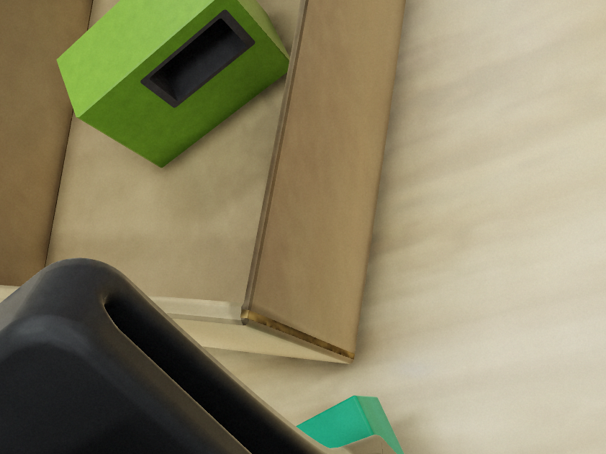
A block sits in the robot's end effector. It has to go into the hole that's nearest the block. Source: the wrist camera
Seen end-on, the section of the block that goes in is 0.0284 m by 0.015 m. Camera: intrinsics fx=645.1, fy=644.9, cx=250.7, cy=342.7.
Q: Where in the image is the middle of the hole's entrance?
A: (198, 62)
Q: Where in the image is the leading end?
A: (320, 418)
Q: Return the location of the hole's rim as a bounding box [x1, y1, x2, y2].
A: [148, 17, 247, 101]
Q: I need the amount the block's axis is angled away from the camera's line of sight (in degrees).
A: 79°
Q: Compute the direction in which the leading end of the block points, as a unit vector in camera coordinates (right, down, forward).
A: [-0.36, -0.87, 0.33]
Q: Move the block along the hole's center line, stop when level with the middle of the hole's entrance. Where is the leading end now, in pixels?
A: (176, 79)
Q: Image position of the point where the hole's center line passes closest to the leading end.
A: (350, 404)
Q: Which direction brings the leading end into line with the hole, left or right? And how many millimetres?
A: right, 8.4 mm
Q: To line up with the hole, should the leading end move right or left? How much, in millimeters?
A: right, 8.4 mm
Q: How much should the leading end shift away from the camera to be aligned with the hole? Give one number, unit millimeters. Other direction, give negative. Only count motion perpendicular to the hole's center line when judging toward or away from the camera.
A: -2.9
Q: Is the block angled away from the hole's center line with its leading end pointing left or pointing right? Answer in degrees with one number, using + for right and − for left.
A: 0
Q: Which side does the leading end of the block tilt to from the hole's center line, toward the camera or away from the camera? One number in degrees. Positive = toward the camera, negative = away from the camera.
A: 1
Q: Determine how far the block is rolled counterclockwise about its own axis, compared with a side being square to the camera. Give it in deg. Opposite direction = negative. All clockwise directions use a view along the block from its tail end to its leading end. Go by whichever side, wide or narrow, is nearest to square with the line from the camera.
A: 24
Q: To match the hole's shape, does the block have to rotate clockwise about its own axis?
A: yes
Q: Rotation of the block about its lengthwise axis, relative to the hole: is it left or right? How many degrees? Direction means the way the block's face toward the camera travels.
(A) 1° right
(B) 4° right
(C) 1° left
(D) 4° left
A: D
